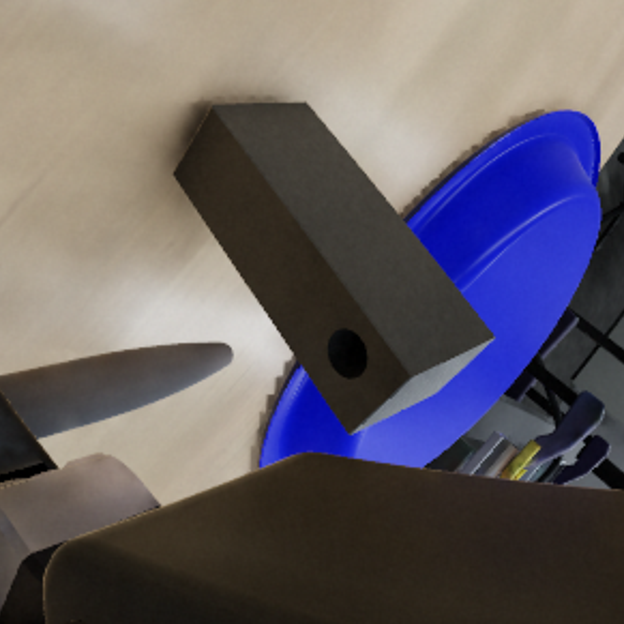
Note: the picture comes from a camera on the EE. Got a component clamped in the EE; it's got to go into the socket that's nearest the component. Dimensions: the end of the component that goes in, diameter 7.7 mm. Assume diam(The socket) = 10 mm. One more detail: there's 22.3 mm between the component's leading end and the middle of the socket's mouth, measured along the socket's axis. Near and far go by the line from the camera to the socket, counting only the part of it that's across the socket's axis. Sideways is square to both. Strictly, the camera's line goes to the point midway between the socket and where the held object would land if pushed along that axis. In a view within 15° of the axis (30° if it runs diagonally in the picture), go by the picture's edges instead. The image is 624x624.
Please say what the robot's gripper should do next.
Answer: Swing the component's tail end 10 degrees further from the camera, pivoting on its leading end. Shift the component 7.2 mm toward the bottom of the picture and 7.4 mm nearer to the camera. Then slide it straight in.
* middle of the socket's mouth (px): (347, 353)
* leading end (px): (226, 353)
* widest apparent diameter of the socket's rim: 51 px
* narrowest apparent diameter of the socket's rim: 38 px
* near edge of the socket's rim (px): (365, 347)
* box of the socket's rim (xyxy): [327, 328, 367, 378]
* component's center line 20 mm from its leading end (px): (148, 375)
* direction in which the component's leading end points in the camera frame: [0.66, 0.00, 0.76]
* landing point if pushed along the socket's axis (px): (309, 328)
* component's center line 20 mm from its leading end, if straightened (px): (136, 379)
